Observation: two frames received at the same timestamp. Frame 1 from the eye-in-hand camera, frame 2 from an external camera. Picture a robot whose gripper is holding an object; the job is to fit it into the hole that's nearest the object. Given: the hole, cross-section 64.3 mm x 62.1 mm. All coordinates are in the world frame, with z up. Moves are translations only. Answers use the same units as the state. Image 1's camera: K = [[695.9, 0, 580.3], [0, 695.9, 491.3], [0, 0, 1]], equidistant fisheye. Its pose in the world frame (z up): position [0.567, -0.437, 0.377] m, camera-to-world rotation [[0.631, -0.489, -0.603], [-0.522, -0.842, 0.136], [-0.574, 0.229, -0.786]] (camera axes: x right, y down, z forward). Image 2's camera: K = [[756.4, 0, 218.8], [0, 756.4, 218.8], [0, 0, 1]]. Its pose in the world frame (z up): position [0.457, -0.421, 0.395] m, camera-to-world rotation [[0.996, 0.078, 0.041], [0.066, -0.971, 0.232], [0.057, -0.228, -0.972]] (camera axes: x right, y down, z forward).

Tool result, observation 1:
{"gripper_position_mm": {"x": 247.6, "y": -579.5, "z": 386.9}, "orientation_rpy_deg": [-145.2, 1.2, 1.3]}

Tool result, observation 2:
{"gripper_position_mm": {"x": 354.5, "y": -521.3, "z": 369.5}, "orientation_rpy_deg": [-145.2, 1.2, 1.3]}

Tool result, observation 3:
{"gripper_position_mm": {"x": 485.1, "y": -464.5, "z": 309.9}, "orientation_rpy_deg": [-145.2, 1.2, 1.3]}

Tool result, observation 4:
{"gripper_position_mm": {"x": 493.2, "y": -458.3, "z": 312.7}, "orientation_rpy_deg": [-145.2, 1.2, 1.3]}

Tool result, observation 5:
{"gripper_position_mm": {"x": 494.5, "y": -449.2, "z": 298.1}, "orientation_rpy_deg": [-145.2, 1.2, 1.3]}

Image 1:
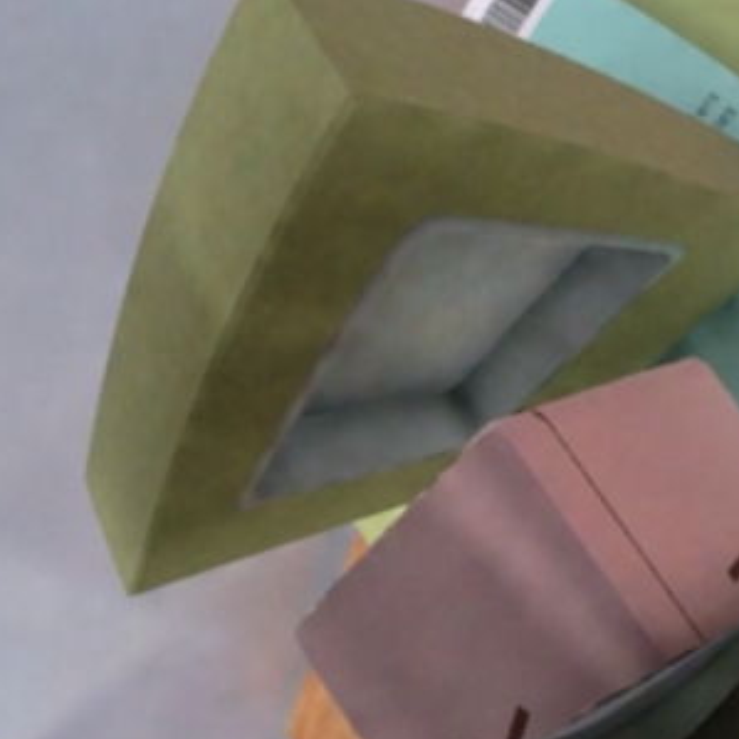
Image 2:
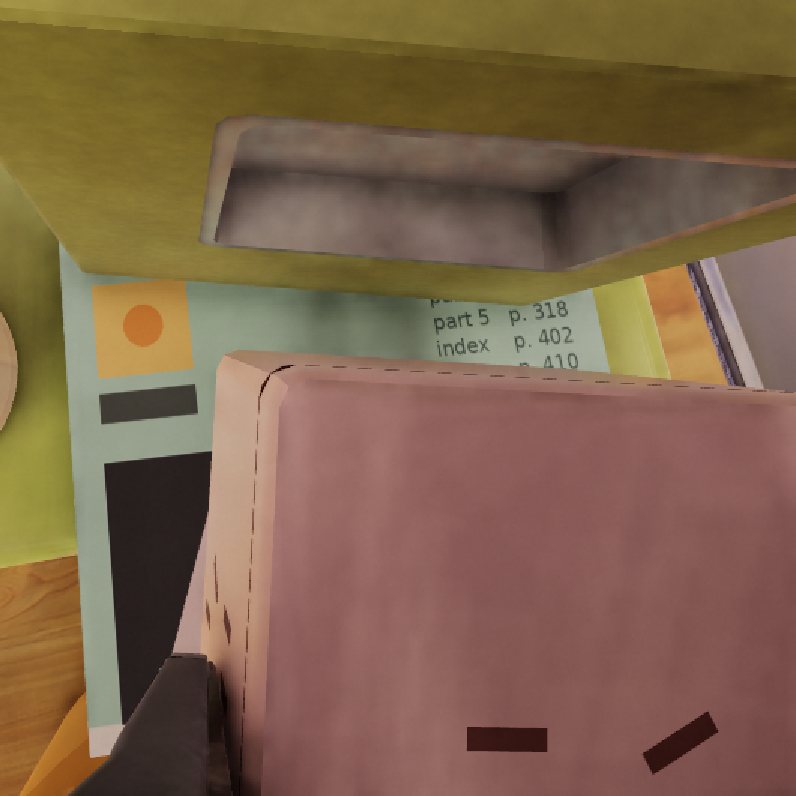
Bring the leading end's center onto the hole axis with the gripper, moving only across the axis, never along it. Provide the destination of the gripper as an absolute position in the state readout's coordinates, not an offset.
{"x": 494.3, "y": -449.2, "z": 290.5}

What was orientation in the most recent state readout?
[-145.2, 1.2, 1.3]

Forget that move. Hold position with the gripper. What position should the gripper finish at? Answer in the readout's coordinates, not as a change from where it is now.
{"x": 494.5, "y": -449.2, "z": 298.1}
